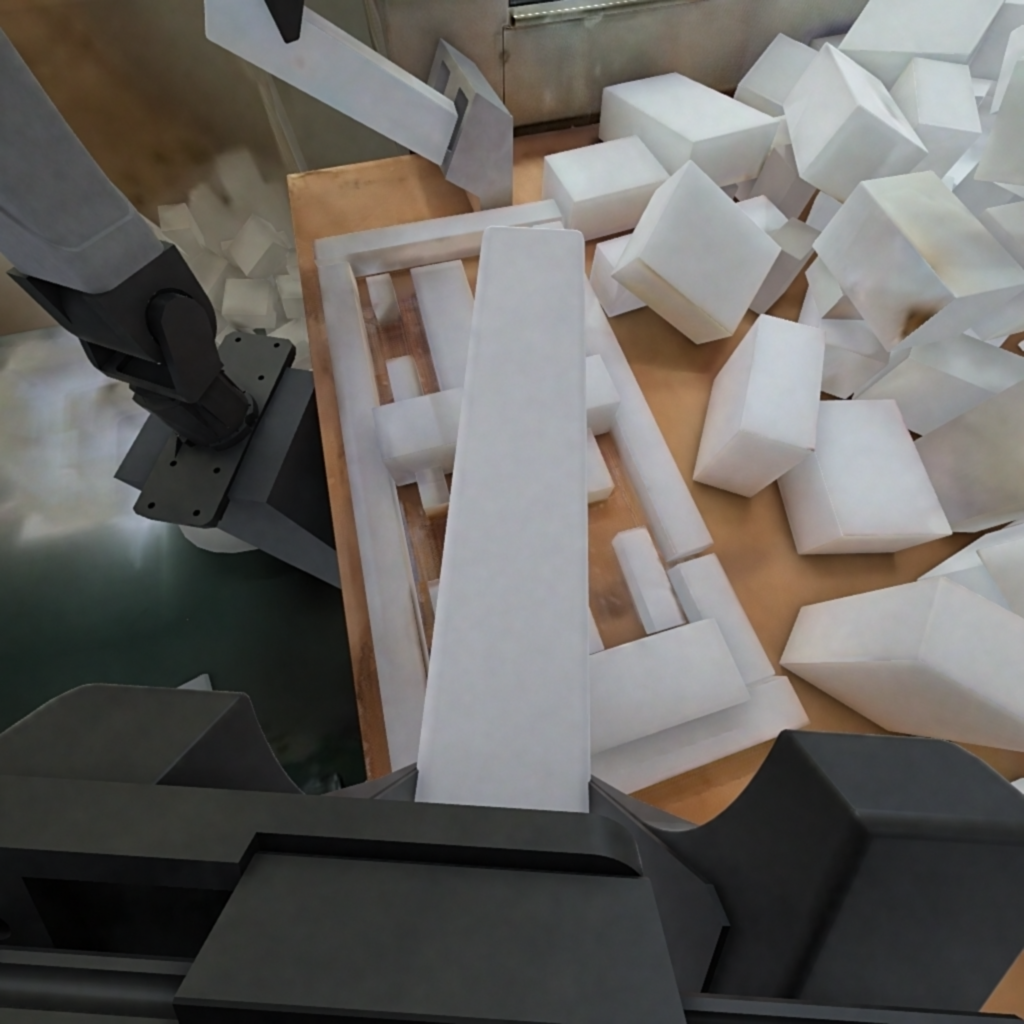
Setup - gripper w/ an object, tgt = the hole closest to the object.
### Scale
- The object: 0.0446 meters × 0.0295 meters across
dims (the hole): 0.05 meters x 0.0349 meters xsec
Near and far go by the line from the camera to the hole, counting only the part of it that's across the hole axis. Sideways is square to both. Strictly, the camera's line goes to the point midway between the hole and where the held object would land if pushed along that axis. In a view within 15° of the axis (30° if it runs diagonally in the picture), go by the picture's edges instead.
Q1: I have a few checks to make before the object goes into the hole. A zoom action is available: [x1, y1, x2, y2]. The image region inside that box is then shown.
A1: [280, 0, 570, 290]
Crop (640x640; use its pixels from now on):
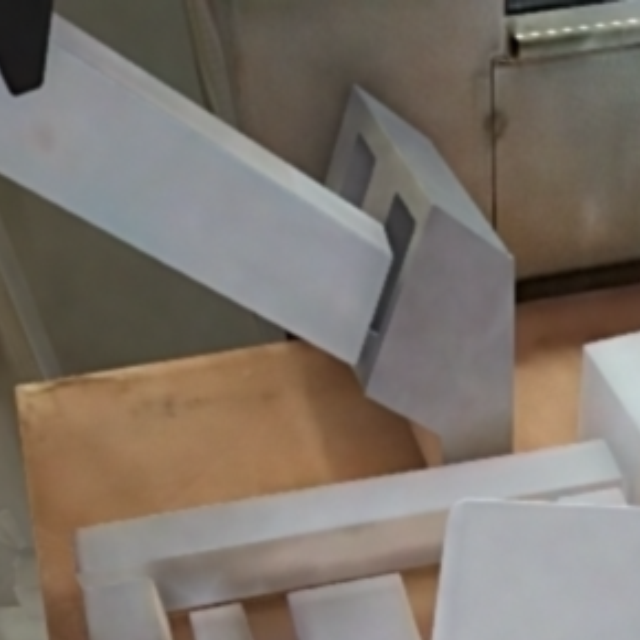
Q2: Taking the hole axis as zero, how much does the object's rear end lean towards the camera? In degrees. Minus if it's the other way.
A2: -5
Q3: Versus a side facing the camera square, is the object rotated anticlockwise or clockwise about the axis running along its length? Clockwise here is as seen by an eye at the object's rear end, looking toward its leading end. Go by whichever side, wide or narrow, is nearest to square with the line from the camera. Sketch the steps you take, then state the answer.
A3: Across its leading end, its midline runs from (351, 351) to (389, 241)
Square to the camera, that would run from (354, 356) to (386, 236)
So it's rolled about 17° clockwise
So: clockwise
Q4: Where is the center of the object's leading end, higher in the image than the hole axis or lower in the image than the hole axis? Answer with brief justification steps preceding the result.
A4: Leading end at (369, 298), hole at (382, 275)
Gap along the axis ≈ 1.7 mm
Pushed straight in, it lands at (373, 300)
Its miss has a component of 28.1 px toward the bottom of the picture
Scale that way ≈ 2.85 px/mm
Offset = 28.1 / 2.85 = 9.9 mm
So: lower
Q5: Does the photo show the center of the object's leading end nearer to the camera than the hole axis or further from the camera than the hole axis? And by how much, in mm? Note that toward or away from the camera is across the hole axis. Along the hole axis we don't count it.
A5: Hard to tell from this view: somewhere between 6.0 mm nearer and 6.0 mm further. A closer look or another angle would help.
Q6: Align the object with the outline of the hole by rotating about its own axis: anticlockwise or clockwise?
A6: anticlockwise
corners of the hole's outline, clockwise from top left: (396, 189), (417, 223), (370, 356), (352, 320)
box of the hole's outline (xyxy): [352, 189, 417, 356]
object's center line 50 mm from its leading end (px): (260, 233)
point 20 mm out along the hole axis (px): (341, 249)
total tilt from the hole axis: 5°
